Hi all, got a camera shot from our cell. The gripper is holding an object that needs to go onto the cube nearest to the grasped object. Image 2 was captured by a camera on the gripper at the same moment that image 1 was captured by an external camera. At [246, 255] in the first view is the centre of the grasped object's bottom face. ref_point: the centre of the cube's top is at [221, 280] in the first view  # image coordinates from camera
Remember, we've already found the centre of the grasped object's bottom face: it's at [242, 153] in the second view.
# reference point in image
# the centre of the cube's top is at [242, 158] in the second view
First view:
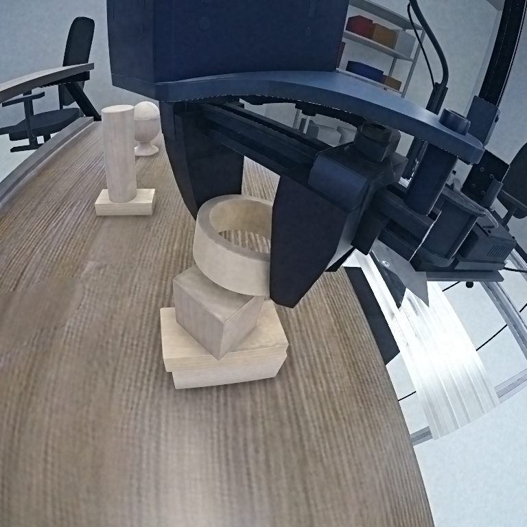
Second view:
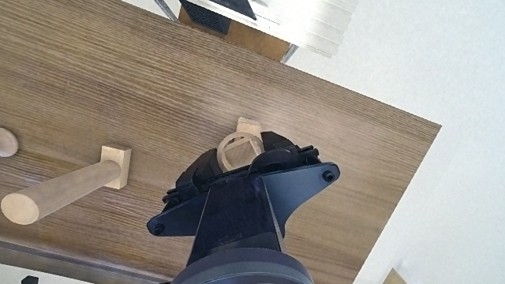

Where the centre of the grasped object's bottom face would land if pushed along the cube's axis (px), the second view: [242, 149]
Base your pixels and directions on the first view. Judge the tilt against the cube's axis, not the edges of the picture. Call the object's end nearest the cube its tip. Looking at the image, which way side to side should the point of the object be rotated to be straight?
Right
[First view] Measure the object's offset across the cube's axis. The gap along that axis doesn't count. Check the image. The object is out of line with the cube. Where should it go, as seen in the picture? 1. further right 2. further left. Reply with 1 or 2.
2
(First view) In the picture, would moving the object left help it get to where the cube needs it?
Yes
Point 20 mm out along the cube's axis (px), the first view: [226, 242]
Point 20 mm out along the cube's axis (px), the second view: [241, 164]
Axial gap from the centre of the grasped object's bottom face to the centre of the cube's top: 12 mm
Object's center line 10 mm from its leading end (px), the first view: [252, 234]
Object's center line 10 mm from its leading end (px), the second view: [241, 155]
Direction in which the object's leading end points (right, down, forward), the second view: [-0.01, -0.10, 0.99]
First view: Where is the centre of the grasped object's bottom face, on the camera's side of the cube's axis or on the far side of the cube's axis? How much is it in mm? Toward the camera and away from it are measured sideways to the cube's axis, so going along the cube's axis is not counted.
4 mm to the far side
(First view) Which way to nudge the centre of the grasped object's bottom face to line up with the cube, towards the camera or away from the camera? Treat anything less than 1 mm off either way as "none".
Towards
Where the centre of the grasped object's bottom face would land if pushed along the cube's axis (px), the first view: [242, 277]
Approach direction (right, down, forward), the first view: [-0.19, 0.72, 0.67]
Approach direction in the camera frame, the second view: [-0.03, -0.20, 0.98]
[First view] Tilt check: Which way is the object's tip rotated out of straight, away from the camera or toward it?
The tip is rotated 4° toward the camera.
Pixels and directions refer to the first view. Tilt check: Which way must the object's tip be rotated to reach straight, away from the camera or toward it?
The tip must be rotated 4° away from the camera.
